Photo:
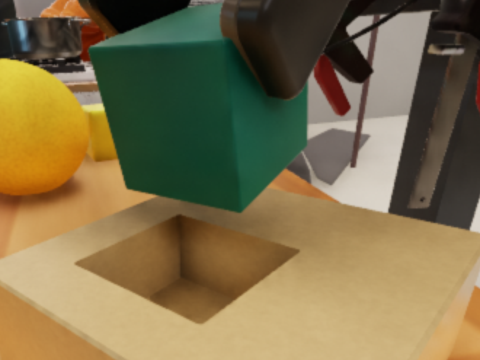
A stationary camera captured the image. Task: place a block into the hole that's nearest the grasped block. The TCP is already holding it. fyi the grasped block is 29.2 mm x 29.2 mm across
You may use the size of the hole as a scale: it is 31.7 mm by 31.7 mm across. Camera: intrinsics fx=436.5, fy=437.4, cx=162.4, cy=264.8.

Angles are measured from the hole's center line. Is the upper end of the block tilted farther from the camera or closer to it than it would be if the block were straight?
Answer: closer
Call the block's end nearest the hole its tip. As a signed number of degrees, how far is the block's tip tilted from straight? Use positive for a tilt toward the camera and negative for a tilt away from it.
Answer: -10°
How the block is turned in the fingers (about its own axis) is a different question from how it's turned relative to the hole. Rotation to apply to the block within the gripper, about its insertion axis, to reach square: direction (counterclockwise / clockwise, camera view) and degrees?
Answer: clockwise, 5°
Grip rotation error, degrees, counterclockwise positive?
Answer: +5°
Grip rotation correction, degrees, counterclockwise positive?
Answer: -5°
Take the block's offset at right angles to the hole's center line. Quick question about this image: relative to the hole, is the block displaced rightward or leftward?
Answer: It's displaced rightward.
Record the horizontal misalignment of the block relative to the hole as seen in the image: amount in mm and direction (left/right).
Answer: 5.9 mm right
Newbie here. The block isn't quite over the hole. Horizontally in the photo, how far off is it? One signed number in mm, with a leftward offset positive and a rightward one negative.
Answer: -5.9 mm
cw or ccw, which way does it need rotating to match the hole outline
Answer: cw
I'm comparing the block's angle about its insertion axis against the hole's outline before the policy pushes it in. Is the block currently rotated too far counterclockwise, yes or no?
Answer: Yes.
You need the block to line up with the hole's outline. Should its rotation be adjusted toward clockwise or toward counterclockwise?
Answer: It should be adjusted toward clockwise.
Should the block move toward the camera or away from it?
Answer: toward
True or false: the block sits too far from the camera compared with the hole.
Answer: True
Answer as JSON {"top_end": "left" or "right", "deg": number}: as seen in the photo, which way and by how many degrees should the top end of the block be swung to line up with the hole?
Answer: {"top_end": "right", "deg": 8}
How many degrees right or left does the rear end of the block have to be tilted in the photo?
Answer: 8° right.
